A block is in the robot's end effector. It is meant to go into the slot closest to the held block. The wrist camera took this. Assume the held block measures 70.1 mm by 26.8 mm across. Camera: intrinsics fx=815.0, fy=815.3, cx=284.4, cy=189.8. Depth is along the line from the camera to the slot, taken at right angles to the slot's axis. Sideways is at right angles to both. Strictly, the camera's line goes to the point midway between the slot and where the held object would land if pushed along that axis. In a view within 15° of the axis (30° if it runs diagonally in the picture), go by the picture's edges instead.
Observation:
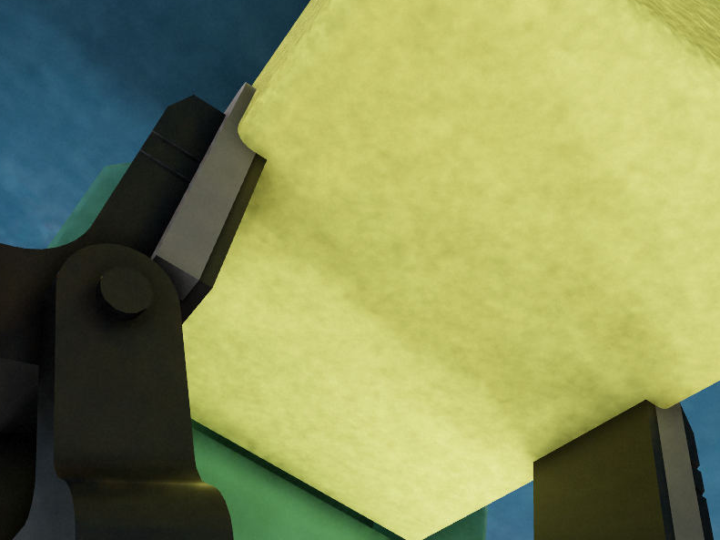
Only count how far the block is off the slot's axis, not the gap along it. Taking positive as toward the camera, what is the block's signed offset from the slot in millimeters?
+2.3 mm

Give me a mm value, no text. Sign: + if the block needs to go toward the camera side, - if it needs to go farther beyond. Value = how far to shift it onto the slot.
-2.3

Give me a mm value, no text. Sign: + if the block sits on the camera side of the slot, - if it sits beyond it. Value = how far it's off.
2.3
